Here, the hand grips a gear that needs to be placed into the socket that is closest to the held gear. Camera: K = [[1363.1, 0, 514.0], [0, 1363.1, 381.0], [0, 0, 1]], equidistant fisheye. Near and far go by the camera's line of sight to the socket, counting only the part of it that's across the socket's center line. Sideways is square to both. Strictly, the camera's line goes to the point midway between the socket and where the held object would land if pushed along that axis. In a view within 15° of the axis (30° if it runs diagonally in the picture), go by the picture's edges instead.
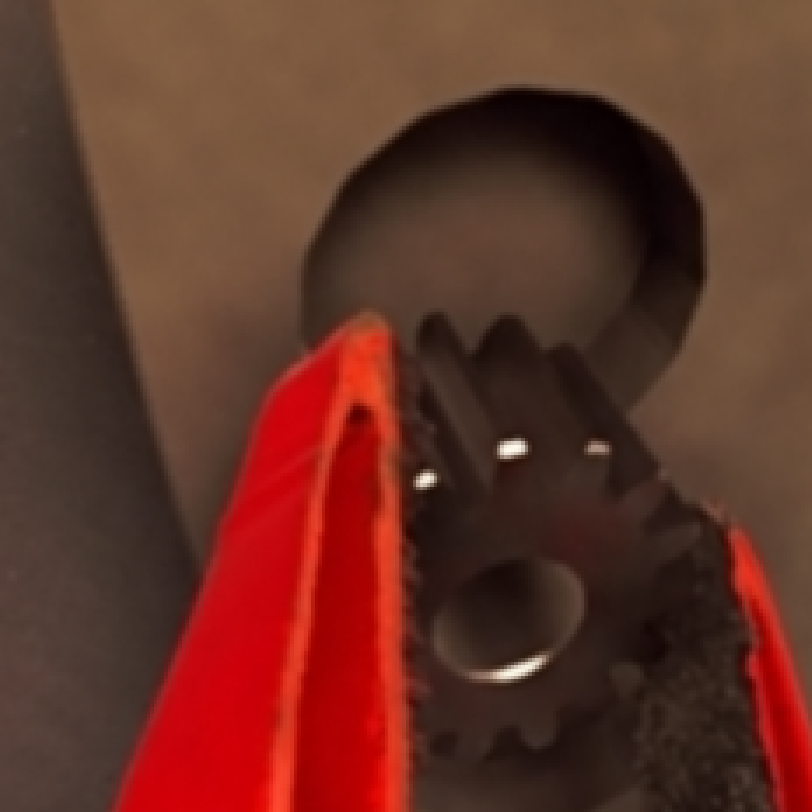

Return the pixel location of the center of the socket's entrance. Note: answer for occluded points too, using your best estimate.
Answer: (511, 293)
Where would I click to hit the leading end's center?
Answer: (437, 473)
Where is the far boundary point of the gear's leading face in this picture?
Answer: (509, 584)
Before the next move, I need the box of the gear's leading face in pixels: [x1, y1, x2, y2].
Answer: [253, 309, 610, 614]
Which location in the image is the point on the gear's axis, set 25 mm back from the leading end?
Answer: (509, 618)
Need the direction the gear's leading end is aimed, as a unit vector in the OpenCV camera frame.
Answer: [-0.33, -0.52, 0.79]
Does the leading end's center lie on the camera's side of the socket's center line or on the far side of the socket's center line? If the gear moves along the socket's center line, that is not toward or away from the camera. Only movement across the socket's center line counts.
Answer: far side
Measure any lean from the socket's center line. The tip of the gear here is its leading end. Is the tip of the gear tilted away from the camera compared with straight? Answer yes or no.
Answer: no
